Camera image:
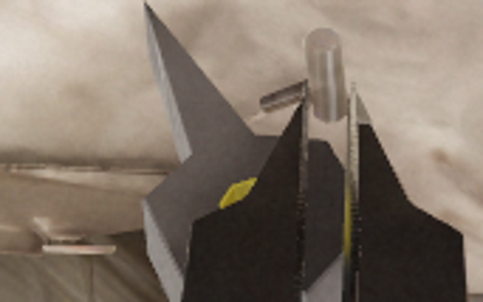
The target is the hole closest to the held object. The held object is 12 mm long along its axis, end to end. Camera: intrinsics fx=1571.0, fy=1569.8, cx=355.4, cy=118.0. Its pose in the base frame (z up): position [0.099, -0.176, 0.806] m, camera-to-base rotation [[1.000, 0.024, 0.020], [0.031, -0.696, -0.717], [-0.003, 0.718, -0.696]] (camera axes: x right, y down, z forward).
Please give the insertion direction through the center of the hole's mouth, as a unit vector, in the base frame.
[0.00, -1.00, 0.00]
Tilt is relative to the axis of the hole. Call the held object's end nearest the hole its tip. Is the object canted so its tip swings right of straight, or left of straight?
Right
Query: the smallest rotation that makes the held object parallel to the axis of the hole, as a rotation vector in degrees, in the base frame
[3, 0, -6]
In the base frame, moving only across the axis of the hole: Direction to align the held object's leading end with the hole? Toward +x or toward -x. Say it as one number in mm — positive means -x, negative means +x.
8.9
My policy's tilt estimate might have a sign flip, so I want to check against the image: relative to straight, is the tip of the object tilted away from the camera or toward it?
The tip is tilted toward the camera.
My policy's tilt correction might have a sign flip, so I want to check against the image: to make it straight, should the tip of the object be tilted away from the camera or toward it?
The tip should be tilted away from the camera.
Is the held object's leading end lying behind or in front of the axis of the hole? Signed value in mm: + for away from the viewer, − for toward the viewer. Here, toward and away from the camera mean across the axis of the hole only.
4.0
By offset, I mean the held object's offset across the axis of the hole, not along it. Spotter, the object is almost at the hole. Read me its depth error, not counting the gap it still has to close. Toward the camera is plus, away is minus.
-4.0 mm
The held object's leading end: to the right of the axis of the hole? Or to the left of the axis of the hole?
Right
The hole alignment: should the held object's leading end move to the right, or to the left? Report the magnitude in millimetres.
Left, 9.0 mm
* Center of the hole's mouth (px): [259, 207]
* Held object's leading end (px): [331, 113]
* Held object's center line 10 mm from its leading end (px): [323, 52]
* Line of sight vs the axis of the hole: 41°
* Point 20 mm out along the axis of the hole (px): [256, 97]
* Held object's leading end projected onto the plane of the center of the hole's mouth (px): [329, 184]
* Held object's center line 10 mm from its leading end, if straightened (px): [332, 55]
